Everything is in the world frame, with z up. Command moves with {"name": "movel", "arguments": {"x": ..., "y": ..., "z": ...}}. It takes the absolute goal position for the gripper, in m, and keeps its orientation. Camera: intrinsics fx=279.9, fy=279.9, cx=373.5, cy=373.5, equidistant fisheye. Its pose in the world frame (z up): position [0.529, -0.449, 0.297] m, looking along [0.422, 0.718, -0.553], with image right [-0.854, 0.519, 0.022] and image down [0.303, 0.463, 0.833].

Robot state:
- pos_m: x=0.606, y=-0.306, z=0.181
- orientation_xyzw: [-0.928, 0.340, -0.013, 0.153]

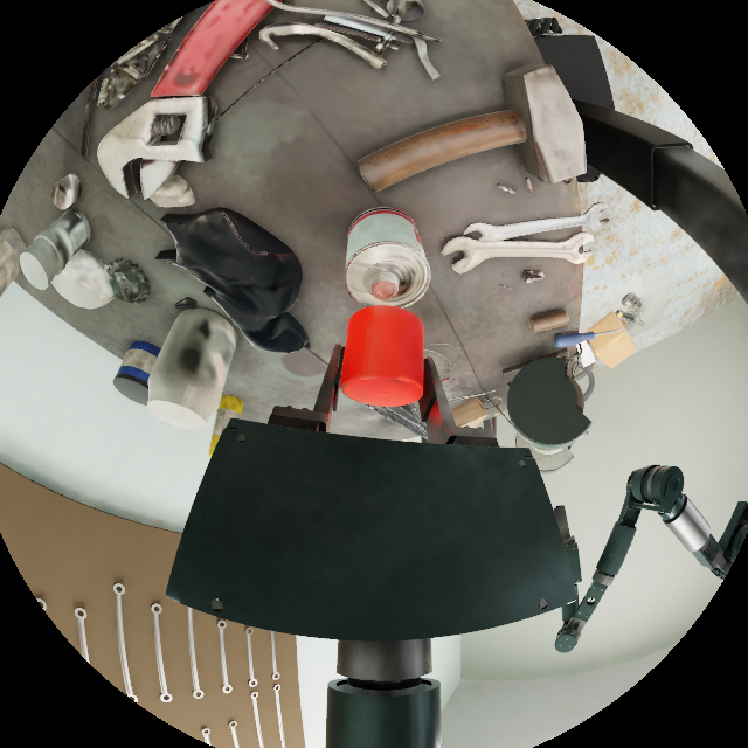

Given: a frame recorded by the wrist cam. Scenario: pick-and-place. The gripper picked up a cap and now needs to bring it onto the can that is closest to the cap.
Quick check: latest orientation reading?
[-0.928, 0.340, -0.013, 0.153]

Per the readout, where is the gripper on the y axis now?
-0.306 m
